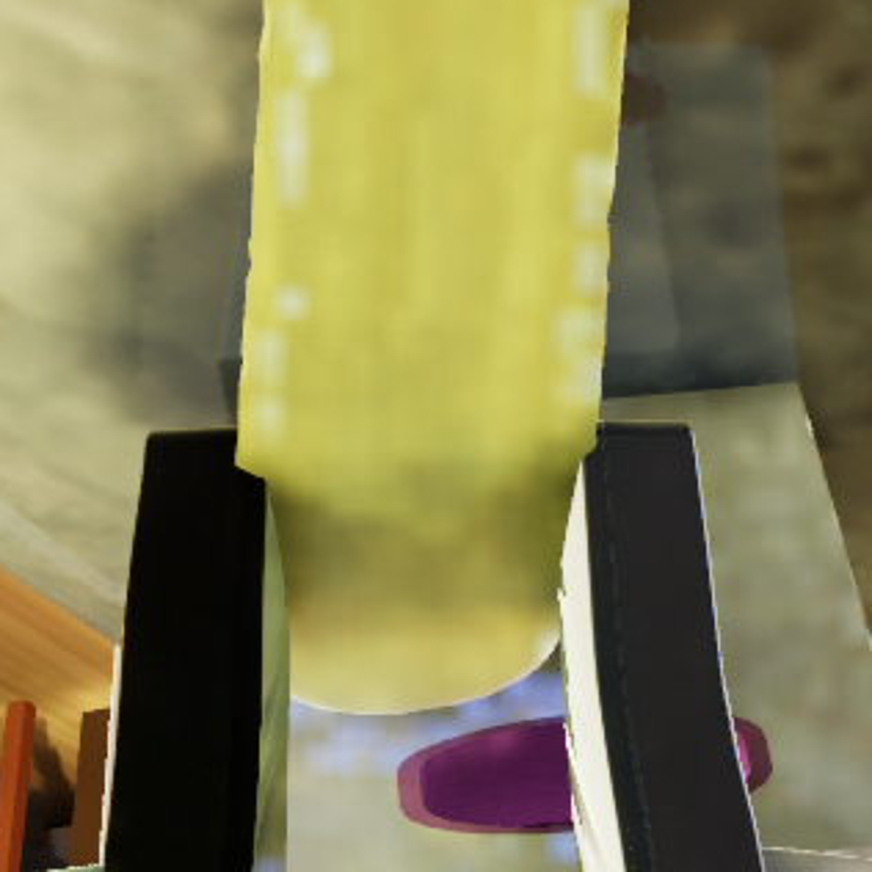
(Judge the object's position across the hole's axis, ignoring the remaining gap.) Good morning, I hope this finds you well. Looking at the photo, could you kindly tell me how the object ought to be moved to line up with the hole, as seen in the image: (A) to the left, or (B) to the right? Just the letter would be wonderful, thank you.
B

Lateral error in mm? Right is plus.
-14.8 mm

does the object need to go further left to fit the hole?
no

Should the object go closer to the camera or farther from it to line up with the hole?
Closer

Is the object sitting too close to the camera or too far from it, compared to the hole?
Too far
